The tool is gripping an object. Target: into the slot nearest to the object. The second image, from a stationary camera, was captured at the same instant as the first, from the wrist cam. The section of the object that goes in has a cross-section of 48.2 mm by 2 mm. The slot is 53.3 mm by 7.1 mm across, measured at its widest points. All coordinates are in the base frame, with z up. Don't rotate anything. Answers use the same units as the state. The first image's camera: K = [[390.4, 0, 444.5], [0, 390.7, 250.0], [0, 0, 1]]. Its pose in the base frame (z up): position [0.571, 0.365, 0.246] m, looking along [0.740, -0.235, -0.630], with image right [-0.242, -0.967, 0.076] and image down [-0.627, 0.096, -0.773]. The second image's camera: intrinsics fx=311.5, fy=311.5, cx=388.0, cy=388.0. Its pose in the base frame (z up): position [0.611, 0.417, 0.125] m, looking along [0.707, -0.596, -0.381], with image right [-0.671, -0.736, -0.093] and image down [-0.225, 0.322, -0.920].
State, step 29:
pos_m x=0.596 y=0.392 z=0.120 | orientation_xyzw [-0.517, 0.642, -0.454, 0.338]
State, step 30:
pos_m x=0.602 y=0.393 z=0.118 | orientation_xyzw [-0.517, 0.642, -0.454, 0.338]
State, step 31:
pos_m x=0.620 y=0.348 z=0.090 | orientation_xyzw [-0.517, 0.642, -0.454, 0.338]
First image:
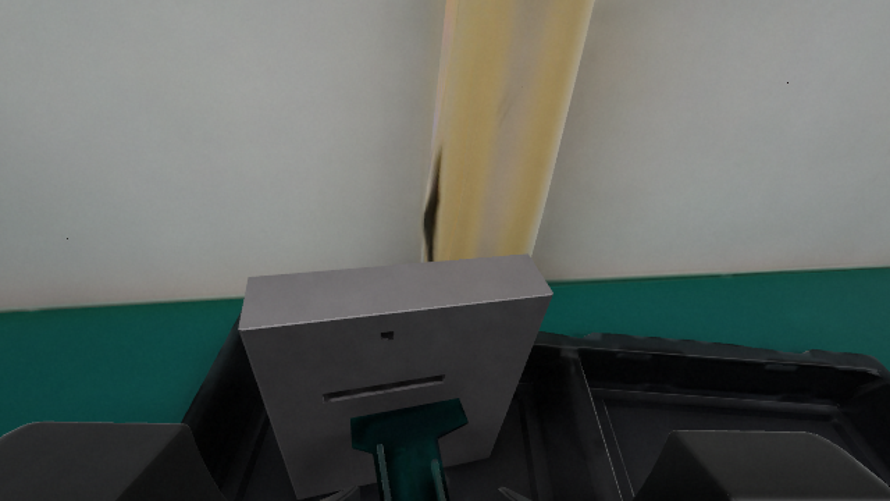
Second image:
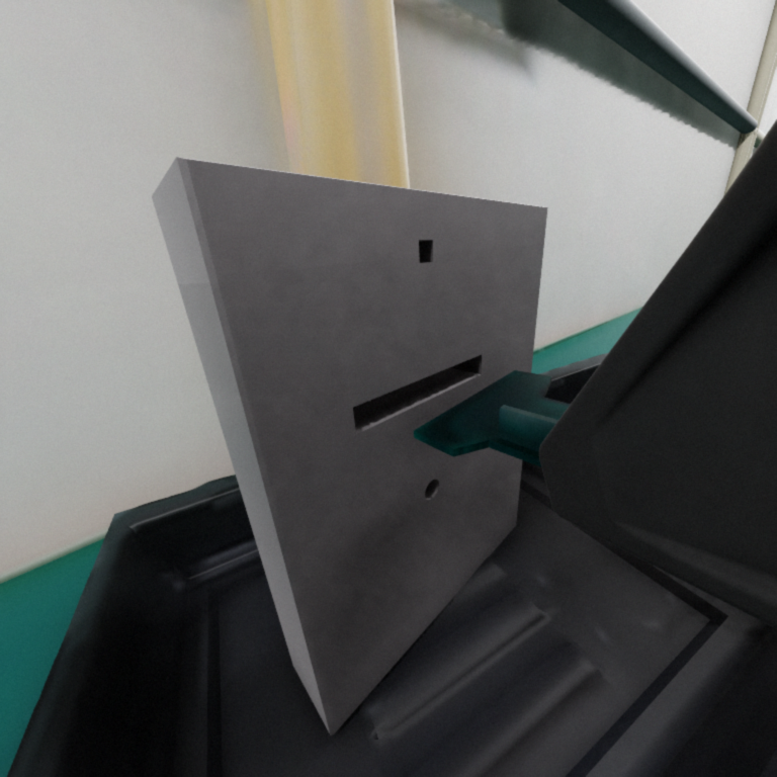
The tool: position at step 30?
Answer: x=0.602 y=0.393 z=0.118
